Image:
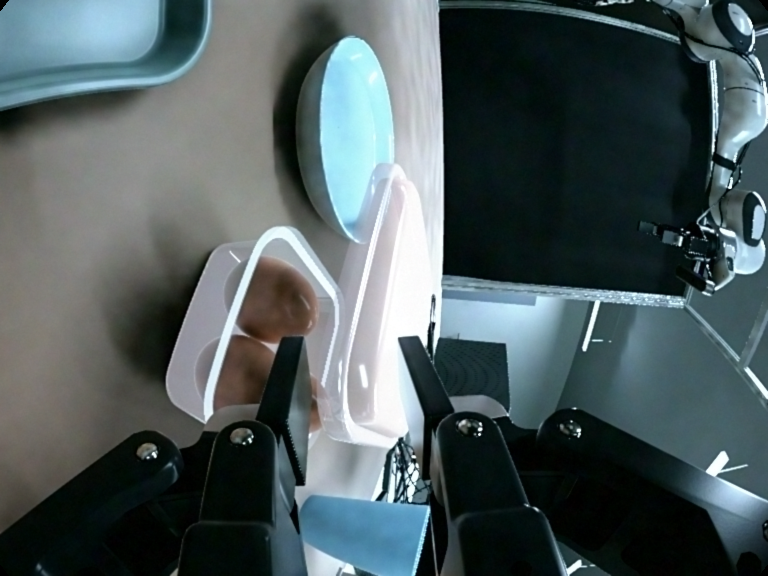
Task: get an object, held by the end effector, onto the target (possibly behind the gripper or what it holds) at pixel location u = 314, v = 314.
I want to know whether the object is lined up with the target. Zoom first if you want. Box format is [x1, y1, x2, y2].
[190, 110, 620, 540]
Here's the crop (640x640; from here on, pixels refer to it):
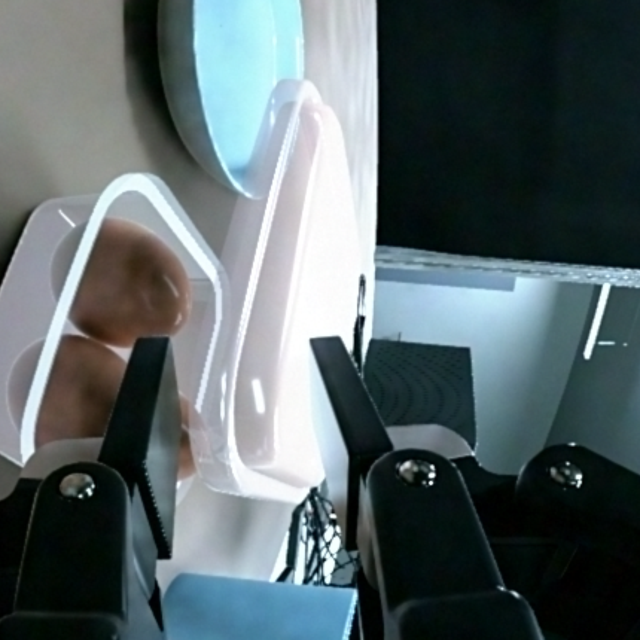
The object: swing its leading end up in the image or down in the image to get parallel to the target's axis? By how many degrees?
1 degree up
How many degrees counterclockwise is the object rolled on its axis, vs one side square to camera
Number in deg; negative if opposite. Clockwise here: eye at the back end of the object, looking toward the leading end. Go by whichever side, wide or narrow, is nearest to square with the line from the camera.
-23
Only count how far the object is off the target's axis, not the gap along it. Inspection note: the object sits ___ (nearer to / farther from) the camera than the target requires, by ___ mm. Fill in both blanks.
Nearer to, 2.7 mm
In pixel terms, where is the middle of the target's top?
[185, 304]
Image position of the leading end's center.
[290, 314]
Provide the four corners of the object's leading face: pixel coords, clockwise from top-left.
[286, 42], [336, 254], [292, 505], [163, 478]
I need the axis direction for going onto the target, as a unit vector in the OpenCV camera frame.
[-0.96, -0.08, 0.26]
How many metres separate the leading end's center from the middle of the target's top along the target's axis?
0.0334 m
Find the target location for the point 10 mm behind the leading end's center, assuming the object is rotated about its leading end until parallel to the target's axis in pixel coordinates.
[326, 318]
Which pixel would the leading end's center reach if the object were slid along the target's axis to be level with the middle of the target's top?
[182, 302]
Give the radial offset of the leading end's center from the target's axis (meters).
0.0028
